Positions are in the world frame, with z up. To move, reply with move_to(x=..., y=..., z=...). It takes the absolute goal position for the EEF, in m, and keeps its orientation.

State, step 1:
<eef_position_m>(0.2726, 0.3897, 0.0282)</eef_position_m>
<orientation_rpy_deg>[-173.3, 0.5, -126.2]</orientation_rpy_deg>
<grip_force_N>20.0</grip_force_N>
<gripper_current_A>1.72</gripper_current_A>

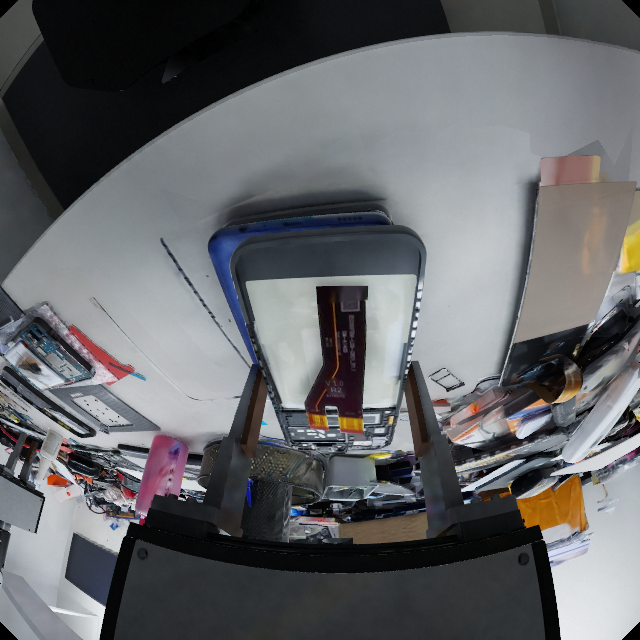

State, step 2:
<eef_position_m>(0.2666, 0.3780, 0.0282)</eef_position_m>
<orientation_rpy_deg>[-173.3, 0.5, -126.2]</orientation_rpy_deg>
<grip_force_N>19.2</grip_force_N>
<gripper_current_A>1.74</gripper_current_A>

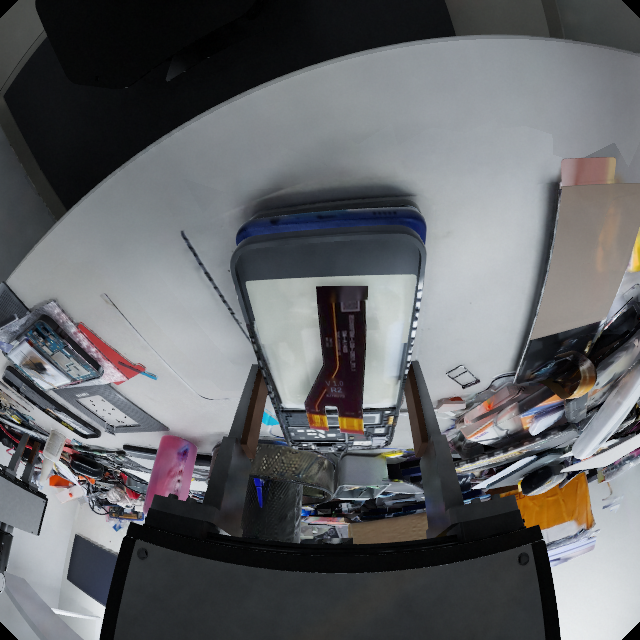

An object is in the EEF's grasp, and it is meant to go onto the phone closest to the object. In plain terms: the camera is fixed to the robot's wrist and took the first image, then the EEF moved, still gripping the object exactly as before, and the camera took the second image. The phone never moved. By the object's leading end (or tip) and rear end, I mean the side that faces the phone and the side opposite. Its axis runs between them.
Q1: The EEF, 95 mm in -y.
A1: move_to(x=0.2666, y=0.2830, z=0.0282)
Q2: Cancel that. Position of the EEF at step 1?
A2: (0.2726, 0.3897, 0.0282)
